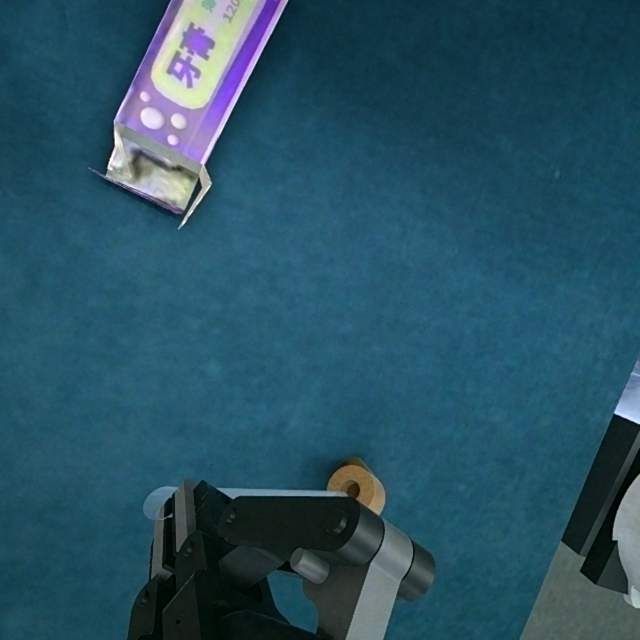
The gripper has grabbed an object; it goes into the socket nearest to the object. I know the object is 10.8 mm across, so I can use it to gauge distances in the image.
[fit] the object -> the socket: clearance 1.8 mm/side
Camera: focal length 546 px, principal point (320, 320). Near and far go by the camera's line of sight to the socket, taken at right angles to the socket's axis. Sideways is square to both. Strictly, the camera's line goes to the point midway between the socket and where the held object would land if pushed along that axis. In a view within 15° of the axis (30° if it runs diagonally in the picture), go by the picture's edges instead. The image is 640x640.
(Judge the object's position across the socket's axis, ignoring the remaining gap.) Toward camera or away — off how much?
11 mm toward the camera.
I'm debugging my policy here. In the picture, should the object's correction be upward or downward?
Upward
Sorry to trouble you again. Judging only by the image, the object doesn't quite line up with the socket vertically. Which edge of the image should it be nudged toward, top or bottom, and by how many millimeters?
Top, 9 mm
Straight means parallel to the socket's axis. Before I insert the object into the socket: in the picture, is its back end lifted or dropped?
Dropped
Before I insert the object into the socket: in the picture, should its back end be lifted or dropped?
Lifted
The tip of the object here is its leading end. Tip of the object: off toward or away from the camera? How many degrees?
Away, 5°
